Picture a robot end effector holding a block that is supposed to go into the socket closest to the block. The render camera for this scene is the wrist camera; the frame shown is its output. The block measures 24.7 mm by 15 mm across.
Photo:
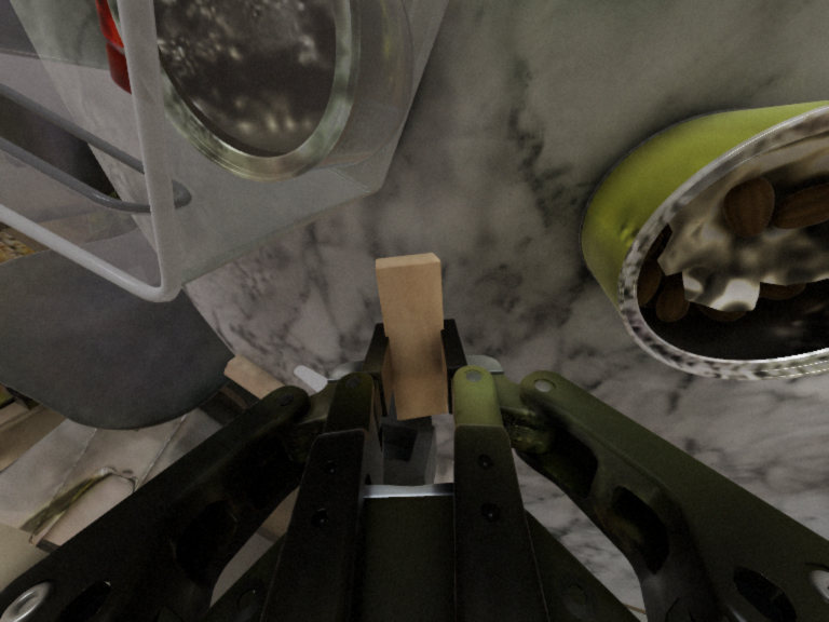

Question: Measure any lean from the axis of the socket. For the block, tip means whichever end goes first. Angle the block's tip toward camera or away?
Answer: away
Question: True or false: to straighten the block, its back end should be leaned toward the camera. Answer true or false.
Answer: true
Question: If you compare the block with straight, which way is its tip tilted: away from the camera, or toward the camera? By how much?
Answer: Toward the camera, 6 degrees
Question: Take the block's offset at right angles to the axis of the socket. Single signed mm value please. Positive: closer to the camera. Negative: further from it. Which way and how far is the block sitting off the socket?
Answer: -2.8
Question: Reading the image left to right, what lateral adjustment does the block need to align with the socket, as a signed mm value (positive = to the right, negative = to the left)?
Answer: -19.0 mm
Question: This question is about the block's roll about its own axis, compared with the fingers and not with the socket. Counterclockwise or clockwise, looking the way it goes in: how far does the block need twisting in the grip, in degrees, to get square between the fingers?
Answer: clockwise, 8 degrees
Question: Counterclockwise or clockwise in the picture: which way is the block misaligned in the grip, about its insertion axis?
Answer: counterclockwise
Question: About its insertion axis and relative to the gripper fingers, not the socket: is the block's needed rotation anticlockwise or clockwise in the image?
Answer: clockwise
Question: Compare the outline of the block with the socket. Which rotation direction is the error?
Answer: Counterclockwise
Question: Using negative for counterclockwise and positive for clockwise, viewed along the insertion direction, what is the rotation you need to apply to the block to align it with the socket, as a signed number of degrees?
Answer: +23°
